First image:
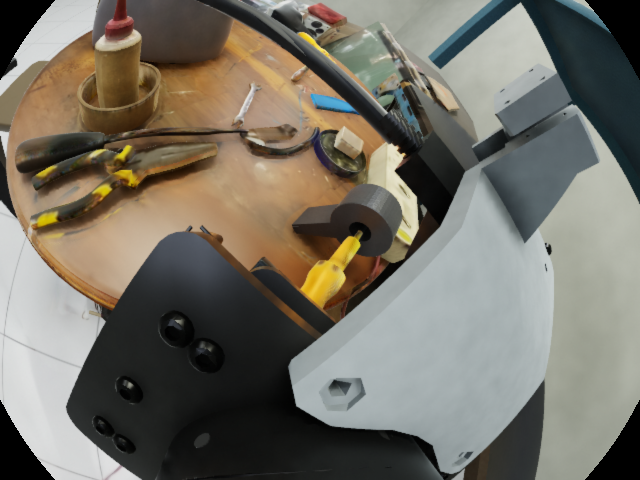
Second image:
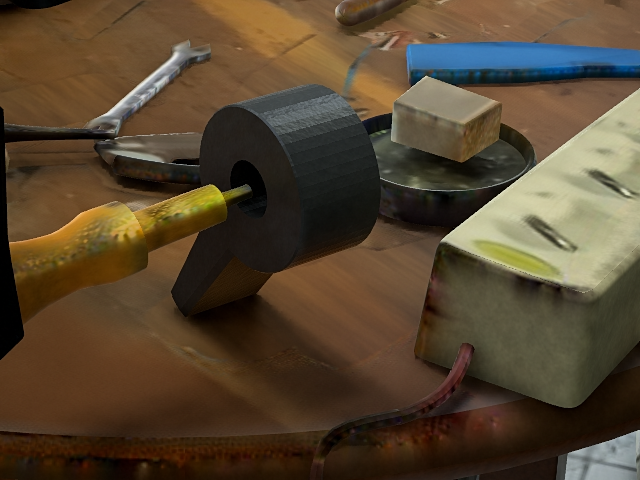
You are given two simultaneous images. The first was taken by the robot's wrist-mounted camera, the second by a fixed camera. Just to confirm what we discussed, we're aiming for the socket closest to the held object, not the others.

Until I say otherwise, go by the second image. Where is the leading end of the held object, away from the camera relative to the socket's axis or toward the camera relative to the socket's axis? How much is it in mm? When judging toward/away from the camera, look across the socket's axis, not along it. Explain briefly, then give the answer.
The second image: leading end at (248, 191), socket at (248, 190)
The first image: leading end at (360, 232), socket at (359, 231)
Let g be the gap along the axis, d the offset away from the second image's camera, and s the offset downward in the second image
s ≈ 0.2 mm
In the second image it looks 0.0 mm out along the axis: 0.84 g + 0.54 d = 0.0
In the first image it looks 0.5 mm across the axis (right is positive): -0.97 d + 0.24 s = 0.5
Solving: g = 0.3 mm, d = -0.5 mm
Answer: toward, 0.5 mm

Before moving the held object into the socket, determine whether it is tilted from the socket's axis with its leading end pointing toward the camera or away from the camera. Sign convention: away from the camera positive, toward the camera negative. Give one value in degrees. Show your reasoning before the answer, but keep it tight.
Leading end at (248, 191)
50 mm back along its center line: (96, 248)
If it were straight, that would be at (97, 236)
The difference has a component of 5.7 px away from the camera
At about 1.76 px/mm, that's 5.7 / 1.76 = 3.2 mm
Its back end leans asin(3.2 / 50) = 4° that way, so its leading end points toward the camera
Answer: -4
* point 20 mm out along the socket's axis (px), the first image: (348, 249)
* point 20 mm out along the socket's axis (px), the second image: (190, 207)
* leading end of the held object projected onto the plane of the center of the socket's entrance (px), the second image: (249, 190)
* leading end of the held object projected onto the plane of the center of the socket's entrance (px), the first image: (360, 232)

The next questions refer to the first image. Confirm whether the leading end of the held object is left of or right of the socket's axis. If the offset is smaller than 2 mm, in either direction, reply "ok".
ok
